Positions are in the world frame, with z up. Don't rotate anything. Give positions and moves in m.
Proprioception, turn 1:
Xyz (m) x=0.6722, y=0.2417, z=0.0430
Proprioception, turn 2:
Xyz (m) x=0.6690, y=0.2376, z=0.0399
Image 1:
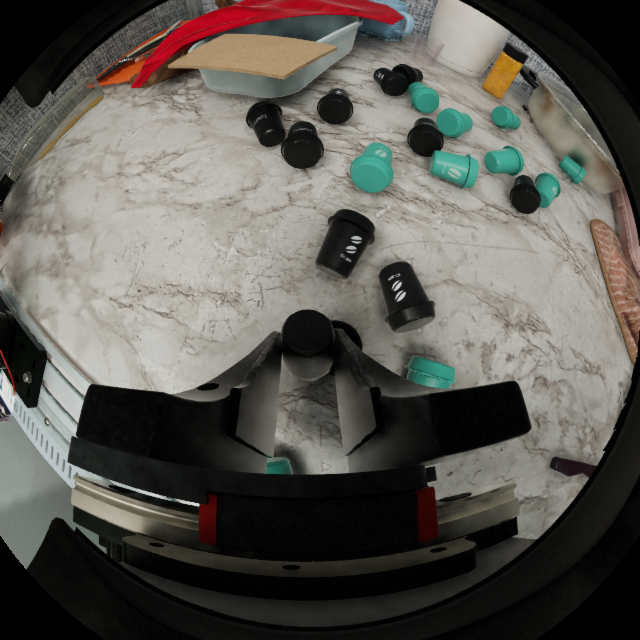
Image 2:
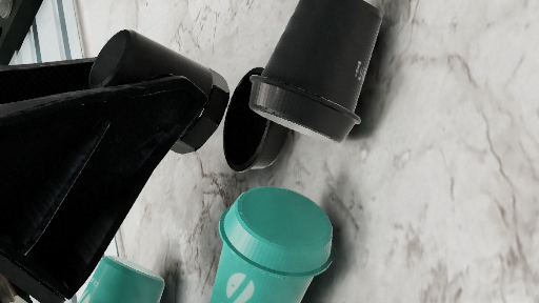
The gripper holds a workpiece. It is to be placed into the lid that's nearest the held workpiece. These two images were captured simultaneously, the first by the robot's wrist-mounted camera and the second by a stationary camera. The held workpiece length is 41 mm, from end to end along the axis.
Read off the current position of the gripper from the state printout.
x=0.6690, y=0.2376, z=0.0399
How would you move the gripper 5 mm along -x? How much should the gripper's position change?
x=-0.0050, y=0.0000, z=0.0000
